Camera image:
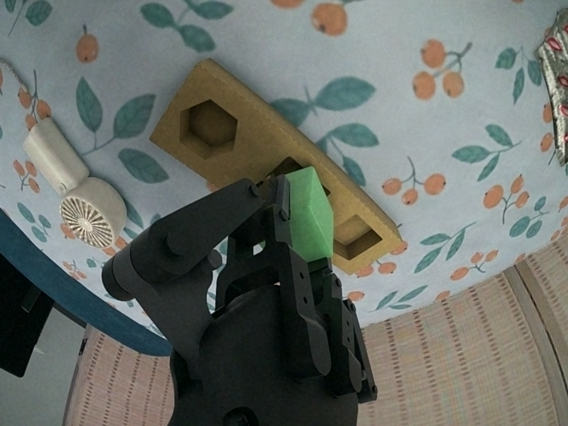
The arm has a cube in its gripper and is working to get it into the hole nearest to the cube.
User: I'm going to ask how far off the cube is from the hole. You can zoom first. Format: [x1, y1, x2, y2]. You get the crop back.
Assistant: [200, 80, 390, 270]
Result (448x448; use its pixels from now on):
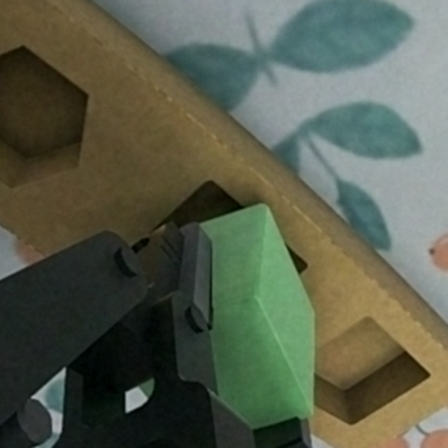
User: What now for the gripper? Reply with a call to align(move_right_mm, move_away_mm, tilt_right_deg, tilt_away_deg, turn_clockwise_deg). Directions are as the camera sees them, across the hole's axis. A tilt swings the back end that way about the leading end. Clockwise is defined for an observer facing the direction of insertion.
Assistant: align(-4.3, -0.8, 8, 1, -21)
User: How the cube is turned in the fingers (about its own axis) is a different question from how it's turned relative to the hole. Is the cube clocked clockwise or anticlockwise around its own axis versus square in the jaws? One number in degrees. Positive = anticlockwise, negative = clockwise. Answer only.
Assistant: -8
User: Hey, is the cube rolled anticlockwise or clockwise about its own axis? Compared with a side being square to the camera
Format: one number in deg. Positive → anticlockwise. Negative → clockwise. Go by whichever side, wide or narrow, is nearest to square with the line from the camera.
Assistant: +33
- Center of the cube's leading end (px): (227, 279)
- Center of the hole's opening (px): (211, 266)
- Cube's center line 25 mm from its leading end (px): (215, 340)
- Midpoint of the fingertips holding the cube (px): (216, 322)
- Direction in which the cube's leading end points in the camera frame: [0.15, -0.63, 0.76]
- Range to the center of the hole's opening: 16.7 cm
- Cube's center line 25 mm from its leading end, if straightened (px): (229, 342)
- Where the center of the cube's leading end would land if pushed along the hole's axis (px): (226, 268)
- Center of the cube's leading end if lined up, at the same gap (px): (211, 276)
